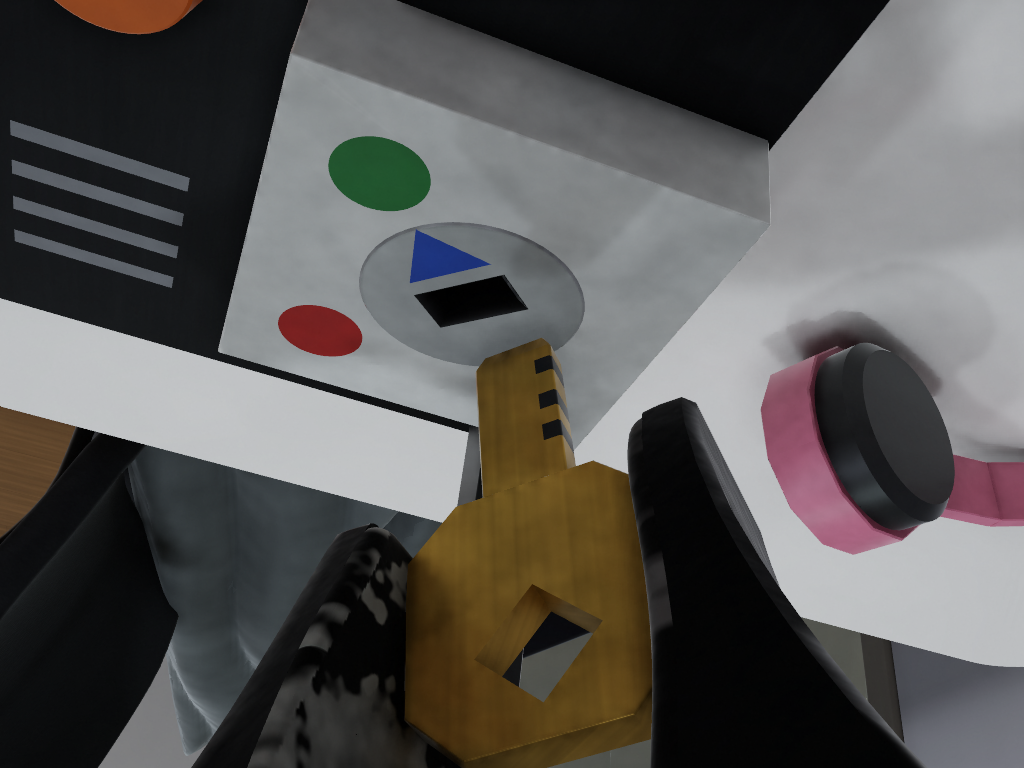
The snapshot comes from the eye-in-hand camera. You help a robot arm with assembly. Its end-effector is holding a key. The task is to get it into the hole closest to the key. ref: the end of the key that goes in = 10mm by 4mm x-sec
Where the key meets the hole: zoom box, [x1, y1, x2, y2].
[280, 110, 820, 650]
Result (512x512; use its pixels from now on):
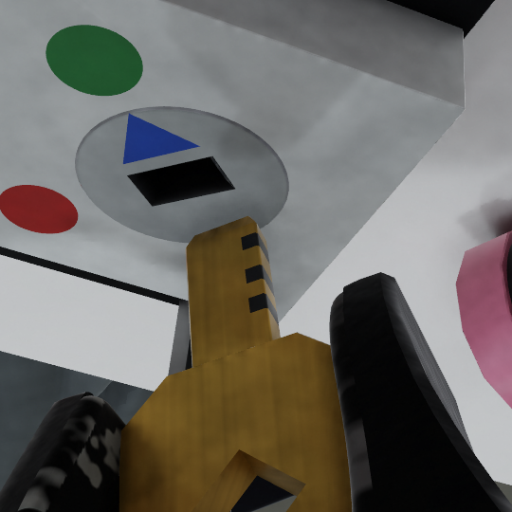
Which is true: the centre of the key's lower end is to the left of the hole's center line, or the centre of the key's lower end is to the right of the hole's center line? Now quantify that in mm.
6.7 mm right
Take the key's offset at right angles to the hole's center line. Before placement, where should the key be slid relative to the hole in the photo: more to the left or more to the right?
It should be slid more to the left.
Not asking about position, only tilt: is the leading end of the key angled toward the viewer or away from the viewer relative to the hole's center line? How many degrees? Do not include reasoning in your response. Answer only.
15° away
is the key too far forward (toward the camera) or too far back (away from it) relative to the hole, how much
too far forward, 3.3 mm
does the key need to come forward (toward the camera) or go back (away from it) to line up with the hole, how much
back, 3.3 mm
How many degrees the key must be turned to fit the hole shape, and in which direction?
2° counterclockwise
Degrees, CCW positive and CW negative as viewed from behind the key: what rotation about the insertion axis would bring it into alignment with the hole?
2°
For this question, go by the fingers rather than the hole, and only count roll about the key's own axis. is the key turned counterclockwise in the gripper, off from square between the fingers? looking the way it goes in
no
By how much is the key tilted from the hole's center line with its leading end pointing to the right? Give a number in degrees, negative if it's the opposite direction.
-8
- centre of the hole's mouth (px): (181, 182)
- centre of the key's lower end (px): (224, 230)
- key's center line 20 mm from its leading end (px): (235, 340)
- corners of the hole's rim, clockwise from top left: (133, 177), (210, 160), (229, 186), (154, 202)
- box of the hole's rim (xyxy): [133, 160, 229, 202]
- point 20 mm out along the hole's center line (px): (160, 303)
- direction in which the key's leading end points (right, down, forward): [-0.06, -0.67, 0.74]
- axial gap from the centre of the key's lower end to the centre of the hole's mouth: 9.4 mm
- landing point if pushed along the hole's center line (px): (231, 174)
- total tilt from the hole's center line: 17°
